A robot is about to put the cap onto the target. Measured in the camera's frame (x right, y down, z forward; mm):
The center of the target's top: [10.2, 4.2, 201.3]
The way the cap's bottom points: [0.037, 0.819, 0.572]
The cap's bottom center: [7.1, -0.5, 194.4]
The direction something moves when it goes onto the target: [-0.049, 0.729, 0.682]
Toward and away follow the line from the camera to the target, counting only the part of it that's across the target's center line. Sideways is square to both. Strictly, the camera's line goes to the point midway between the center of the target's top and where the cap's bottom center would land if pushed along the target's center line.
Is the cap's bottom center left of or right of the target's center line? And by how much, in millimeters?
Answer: Left, 3.3 mm
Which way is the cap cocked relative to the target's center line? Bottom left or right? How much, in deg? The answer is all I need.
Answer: Right, 6°
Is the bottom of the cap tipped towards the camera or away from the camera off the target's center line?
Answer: Towards
